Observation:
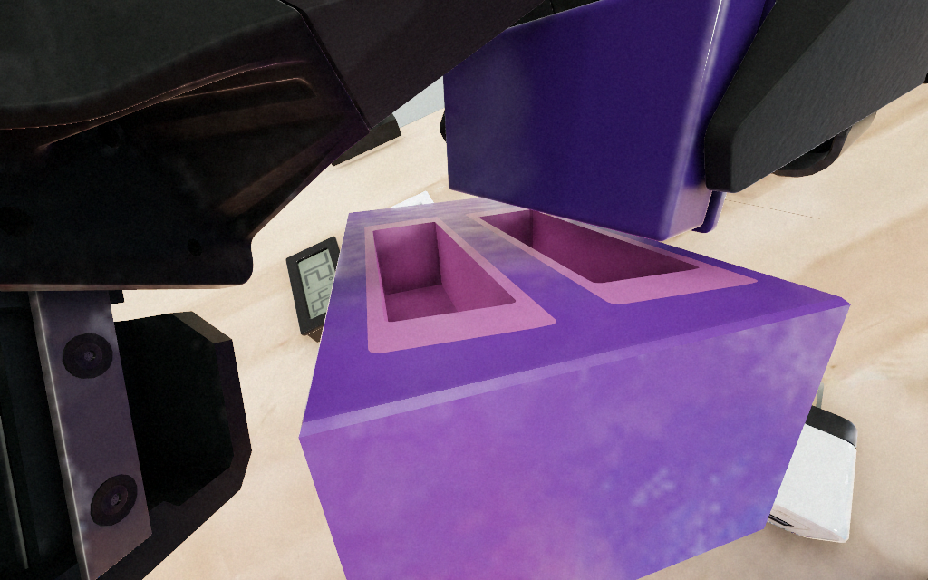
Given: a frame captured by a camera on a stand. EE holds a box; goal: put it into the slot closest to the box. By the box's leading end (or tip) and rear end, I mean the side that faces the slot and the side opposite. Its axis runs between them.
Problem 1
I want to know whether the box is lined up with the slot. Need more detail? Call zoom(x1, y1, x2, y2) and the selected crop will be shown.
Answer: zoom(340, 0, 760, 420)
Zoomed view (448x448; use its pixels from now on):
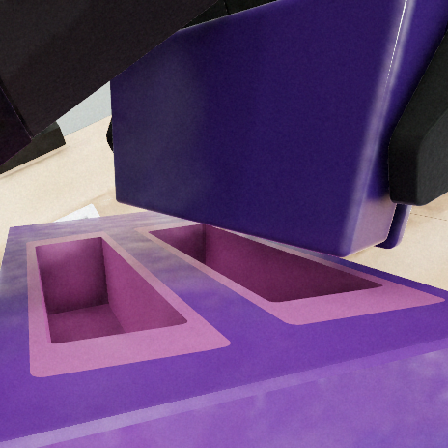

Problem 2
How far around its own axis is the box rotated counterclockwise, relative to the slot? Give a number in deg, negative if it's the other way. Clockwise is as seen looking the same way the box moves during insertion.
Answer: 20

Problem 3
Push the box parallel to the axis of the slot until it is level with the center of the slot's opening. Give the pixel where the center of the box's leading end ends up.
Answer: (222, 253)

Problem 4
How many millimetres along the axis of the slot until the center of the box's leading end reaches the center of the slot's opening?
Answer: 6 mm

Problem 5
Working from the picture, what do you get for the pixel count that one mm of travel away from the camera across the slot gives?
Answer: 1.2

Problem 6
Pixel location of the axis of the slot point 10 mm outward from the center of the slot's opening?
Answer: (228, 200)

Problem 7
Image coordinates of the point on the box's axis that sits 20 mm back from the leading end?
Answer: (231, 107)

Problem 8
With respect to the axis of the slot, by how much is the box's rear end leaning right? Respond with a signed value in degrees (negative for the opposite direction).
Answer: 3

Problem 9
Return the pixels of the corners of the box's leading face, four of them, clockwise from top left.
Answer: (113, 206), (160, 198), (401, 247), (350, 270)

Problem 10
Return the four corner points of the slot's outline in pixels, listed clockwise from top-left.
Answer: (145, 231), (204, 223), (385, 285), (277, 306)

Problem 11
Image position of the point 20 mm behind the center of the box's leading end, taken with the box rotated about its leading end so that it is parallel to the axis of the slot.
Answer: (225, 108)

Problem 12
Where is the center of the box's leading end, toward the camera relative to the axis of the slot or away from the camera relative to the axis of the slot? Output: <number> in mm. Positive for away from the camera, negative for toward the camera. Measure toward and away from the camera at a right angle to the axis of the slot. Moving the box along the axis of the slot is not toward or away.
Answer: -3

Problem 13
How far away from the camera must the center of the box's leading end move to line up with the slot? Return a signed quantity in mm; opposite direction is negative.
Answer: 3

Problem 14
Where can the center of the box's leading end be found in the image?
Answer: (223, 222)

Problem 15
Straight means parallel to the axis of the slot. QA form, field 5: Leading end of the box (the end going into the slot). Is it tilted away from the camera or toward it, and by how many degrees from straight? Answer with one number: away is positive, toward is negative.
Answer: 3°

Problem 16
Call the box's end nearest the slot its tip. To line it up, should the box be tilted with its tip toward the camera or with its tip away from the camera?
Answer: Tilt it 3° with its tip toward the camera.
